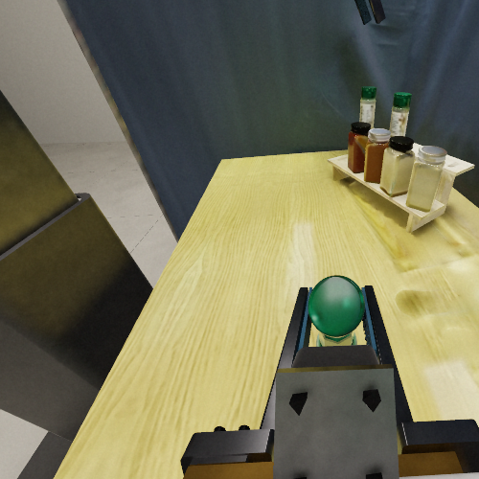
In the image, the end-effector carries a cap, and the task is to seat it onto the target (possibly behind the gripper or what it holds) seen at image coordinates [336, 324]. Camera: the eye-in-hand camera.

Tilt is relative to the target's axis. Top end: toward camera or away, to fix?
away
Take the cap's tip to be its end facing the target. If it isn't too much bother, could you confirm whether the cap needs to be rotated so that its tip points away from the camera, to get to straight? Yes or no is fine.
No
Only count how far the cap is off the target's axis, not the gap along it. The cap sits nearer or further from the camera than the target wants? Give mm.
Nearer, 8.4 mm.
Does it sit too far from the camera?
No.
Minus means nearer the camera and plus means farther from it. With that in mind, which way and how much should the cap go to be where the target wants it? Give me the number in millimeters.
+8.4 mm
